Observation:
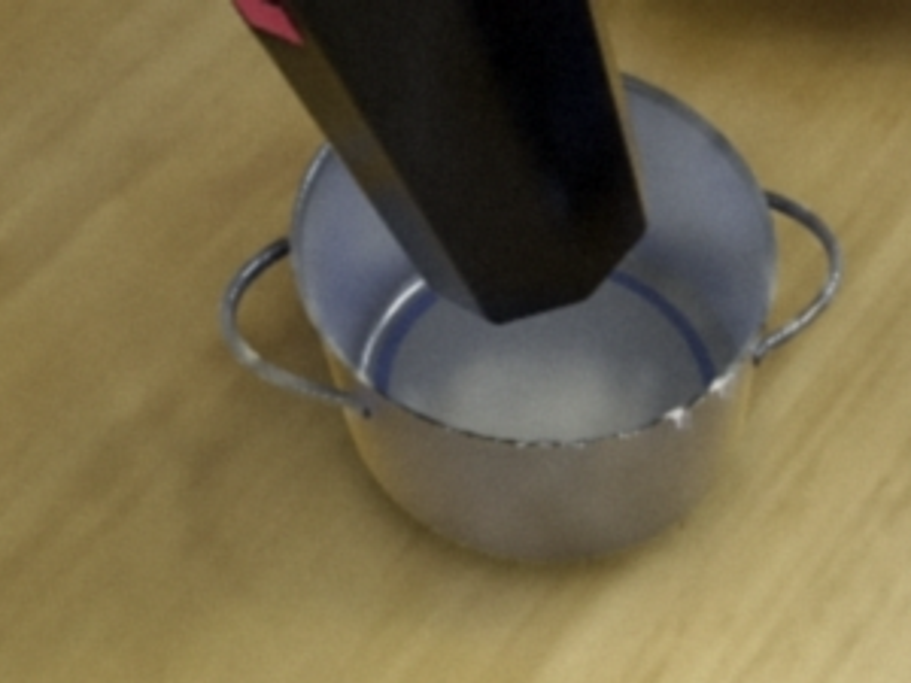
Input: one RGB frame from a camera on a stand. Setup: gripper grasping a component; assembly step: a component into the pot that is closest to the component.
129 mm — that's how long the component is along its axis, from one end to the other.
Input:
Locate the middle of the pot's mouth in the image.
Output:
(539,239)
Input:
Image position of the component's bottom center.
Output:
(537,229)
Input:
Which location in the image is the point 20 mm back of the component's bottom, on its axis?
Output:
(501,150)
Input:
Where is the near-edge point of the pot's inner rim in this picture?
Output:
(551,441)
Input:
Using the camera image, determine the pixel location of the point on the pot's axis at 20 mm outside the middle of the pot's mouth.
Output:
(535,167)
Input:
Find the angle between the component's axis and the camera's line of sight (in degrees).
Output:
53
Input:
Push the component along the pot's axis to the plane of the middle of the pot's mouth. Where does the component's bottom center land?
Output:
(539,272)
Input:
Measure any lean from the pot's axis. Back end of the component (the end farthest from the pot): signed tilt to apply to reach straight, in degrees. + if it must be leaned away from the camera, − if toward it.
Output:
-5°
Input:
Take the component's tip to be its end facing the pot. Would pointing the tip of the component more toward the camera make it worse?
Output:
Yes
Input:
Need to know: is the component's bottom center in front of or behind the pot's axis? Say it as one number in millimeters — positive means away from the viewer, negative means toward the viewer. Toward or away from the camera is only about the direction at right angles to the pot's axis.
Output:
-10
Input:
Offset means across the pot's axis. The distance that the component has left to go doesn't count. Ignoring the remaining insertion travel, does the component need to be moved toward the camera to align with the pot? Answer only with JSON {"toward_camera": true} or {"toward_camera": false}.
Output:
{"toward_camera": false}
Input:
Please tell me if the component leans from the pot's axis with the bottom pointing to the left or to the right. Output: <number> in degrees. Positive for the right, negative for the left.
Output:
19
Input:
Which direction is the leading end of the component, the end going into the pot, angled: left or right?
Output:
right
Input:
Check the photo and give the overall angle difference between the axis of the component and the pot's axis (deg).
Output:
19
